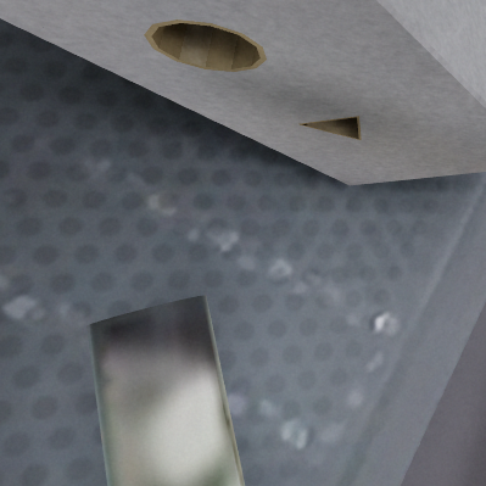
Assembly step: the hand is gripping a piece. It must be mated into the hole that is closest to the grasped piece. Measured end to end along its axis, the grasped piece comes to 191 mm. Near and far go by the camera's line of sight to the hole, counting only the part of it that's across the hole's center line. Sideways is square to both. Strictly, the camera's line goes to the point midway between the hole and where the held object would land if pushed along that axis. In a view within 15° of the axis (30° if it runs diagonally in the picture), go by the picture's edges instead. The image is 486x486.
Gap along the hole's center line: 32 mm
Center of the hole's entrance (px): [207, 47]
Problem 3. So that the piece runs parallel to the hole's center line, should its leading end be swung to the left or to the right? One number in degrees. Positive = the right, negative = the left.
+18
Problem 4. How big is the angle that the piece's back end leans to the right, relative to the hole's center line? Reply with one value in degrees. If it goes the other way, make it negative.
+18
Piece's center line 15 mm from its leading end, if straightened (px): [115, 465]
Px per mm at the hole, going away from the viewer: 3.4
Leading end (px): [149, 309]
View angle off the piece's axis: 87°
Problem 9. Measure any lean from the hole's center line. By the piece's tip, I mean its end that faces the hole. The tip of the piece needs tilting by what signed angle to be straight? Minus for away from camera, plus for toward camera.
-3°
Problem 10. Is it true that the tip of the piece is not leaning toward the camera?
No
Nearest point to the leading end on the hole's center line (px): [151, 309]
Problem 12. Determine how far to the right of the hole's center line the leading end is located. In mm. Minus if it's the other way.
0
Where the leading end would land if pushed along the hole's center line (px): [205, 47]
